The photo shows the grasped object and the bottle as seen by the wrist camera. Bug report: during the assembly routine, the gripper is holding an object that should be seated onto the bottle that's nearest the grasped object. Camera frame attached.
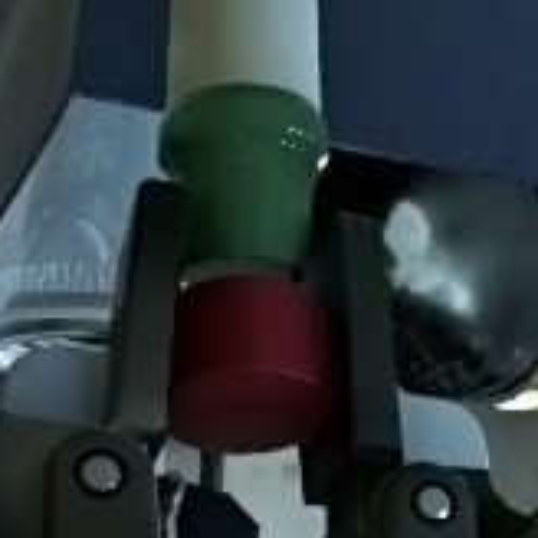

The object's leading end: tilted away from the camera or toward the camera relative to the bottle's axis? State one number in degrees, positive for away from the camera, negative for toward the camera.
20
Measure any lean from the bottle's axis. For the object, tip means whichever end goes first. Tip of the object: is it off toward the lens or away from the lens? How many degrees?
Away from the lens, 20°
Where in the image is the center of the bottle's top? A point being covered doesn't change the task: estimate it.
(243, 277)
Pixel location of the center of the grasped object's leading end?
(241, 324)
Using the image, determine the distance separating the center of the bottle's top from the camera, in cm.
12.5 cm
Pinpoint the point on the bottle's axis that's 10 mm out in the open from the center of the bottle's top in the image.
(244, 346)
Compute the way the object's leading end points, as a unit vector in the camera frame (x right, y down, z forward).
[-0.05, -0.60, 0.80]
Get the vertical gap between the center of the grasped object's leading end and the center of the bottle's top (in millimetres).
7
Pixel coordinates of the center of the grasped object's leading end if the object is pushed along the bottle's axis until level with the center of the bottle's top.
(241, 278)
